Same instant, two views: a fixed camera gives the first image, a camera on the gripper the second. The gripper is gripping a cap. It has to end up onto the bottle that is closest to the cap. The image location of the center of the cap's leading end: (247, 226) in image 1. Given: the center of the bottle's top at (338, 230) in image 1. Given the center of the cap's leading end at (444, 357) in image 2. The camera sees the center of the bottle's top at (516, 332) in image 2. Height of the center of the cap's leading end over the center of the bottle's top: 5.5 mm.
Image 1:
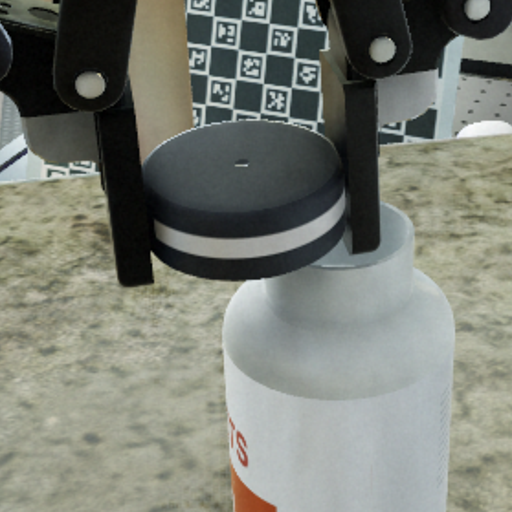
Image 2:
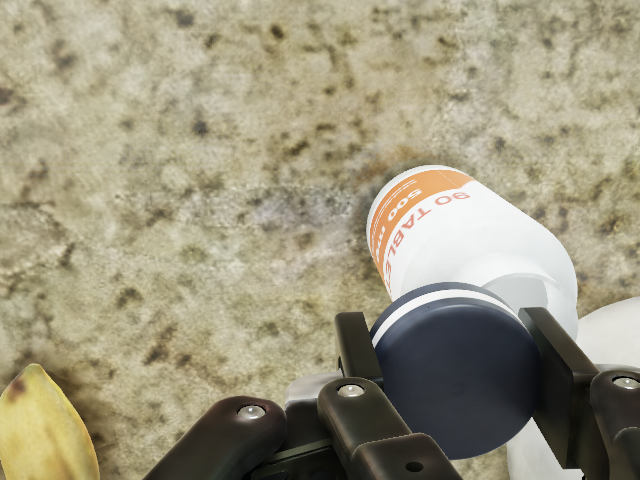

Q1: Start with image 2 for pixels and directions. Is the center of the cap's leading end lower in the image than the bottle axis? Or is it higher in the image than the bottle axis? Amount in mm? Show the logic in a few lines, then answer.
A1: Leading end at (444, 357), bottle at (516, 332)
Gap along the axis ≈ 5.5 mm
Pushed straight on, it lands at (439, 347)
Its miss has a component of 13.5 px down in the image
Scale that way ≈ 3.69 px/mm
Offset = 13.5 / 3.69 = 3.7 mm
Answer: Lower, 3.7 mm
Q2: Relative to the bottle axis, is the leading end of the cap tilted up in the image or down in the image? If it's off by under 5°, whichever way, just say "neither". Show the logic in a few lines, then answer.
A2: Leading end at (444, 357)
10 mm back along its center line: (453, 377)
If it were straight, that would be at (454, 376)
The difference has a component of 1.4 px down in the image
At about 3.97 px/mm, that's 1.4 / 3.97 = 0.4 mm
Its back end leans asin(0.4 / 10) = 2° that way, so its leading end points up in the image
Answer: neither
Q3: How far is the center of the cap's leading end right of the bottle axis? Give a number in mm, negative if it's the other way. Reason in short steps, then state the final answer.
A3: Leading end at (444, 357), bottle at (516, 332)
Gap along the axis ≈ 5.5 mm
Pushed straight on, it lands at (439, 347)
Its miss has a component of 76.4 px left
Scale that way ≈ 3.93 px/mm
Offset = 76.4 / 3.93 = 19.4 mm
Answer: -19.4
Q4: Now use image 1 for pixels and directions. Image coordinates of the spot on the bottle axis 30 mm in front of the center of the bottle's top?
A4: (337, 98)
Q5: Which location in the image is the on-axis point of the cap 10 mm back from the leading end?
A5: (243, 182)
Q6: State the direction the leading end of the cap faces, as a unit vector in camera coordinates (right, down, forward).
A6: [0.00, 0.87, 0.49]
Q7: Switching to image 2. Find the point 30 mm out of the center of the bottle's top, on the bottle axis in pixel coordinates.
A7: (565, 389)
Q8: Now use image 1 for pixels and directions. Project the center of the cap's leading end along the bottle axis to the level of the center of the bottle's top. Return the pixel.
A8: (248, 249)
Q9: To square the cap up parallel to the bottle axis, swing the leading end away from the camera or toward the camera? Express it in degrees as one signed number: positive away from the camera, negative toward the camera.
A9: -2
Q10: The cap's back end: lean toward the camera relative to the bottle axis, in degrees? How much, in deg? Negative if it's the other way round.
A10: +2
